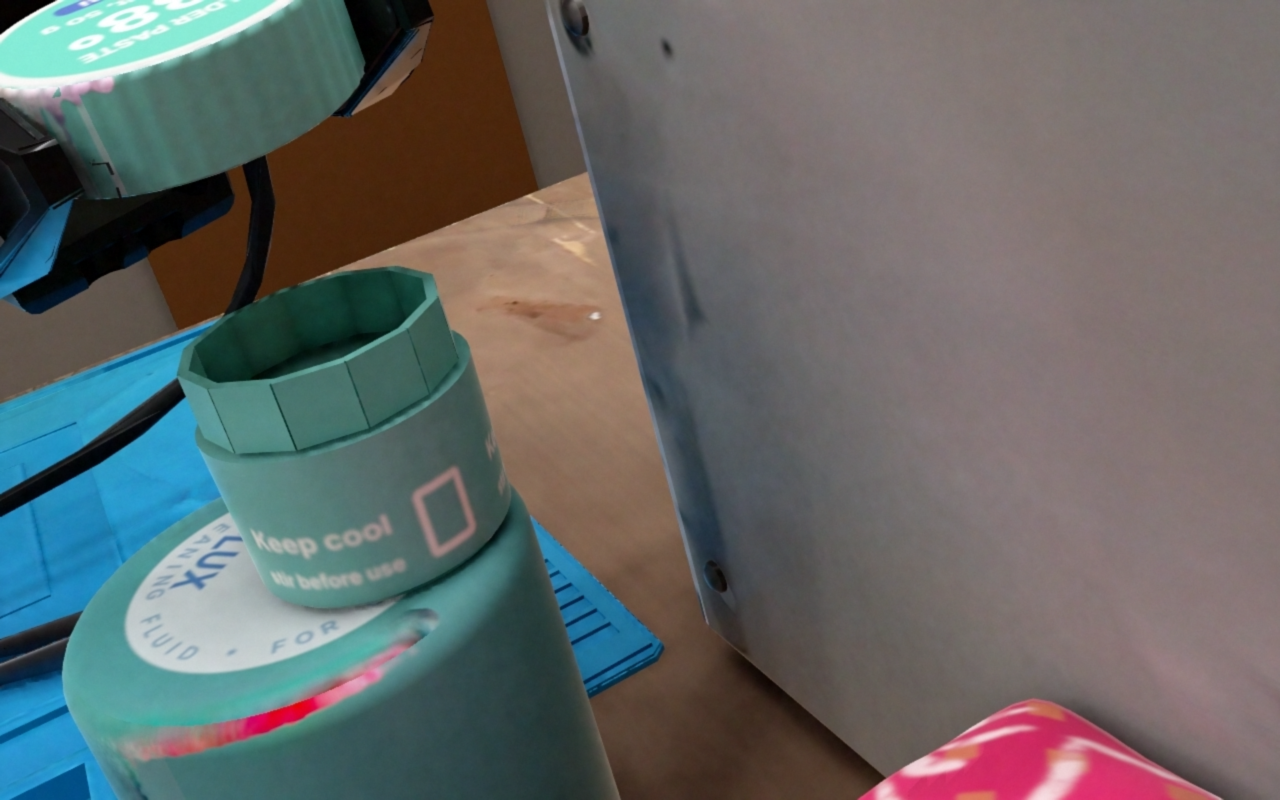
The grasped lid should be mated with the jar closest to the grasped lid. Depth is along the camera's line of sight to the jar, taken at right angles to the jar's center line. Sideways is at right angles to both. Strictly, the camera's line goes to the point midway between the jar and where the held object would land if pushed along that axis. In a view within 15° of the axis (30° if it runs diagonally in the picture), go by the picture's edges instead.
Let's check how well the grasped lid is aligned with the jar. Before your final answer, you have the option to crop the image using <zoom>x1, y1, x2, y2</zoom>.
<zoom>0, 0, 630, 630</zoom>
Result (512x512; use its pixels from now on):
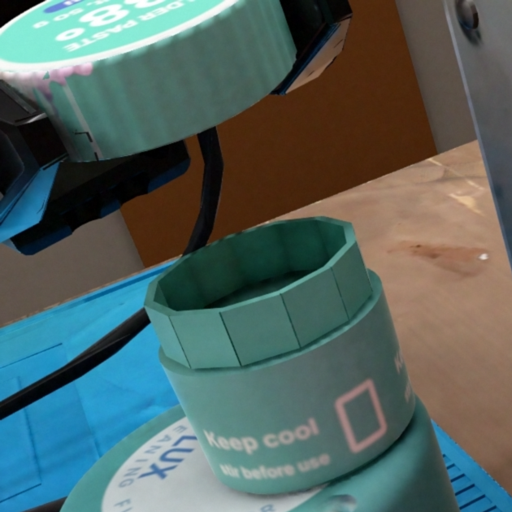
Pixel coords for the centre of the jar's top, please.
(251, 262)
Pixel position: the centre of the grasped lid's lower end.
(161, 92)
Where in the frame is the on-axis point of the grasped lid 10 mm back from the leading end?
(130, 22)
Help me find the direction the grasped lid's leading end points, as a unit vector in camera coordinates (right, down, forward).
[0.20, 0.79, 0.58]
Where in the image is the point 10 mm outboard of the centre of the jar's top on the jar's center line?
(227, 200)
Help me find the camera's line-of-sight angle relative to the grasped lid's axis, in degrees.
71°
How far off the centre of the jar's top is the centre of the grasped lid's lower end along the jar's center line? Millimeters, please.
27.1 mm
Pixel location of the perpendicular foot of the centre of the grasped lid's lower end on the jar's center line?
(183, 85)
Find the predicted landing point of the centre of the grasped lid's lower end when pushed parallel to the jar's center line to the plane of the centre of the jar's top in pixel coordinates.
(231, 270)
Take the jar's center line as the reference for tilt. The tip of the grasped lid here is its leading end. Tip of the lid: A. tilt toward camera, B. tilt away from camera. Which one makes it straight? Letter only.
A
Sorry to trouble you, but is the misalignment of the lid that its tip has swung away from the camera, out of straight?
Yes
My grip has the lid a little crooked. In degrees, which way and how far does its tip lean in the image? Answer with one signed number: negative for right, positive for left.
-2°
